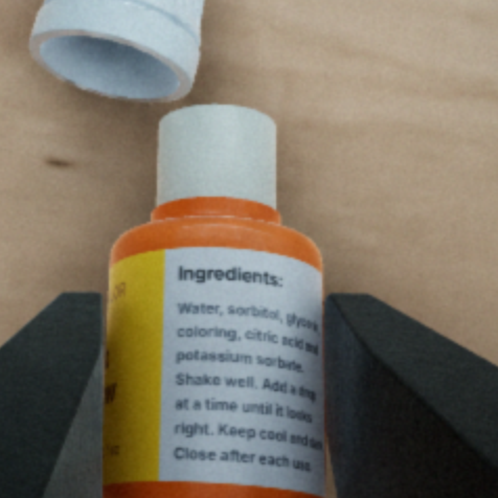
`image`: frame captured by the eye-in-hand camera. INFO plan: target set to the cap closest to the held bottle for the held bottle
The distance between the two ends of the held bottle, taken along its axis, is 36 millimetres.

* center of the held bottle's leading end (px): x=216, y=126
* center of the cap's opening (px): x=109, y=68
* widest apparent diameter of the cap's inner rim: 143 px
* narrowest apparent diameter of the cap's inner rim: 52 px
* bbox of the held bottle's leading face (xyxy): [158, 104, 275, 147]
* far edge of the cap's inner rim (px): x=105, y=92
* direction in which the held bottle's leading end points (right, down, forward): [0.07, -0.93, 0.36]
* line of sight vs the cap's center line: 69 degrees
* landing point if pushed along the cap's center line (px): x=230, y=70

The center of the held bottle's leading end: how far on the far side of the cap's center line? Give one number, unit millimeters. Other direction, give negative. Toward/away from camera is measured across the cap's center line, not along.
-7.3

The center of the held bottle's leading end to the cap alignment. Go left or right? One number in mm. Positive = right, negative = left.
-11.5

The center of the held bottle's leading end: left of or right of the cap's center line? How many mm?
right, 11.5 mm

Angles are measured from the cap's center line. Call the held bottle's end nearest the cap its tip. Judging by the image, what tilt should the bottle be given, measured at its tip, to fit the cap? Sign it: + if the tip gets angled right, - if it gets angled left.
12°

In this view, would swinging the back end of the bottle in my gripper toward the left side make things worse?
No

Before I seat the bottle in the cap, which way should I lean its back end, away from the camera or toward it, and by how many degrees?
Away from the camera, by 3 degrees.
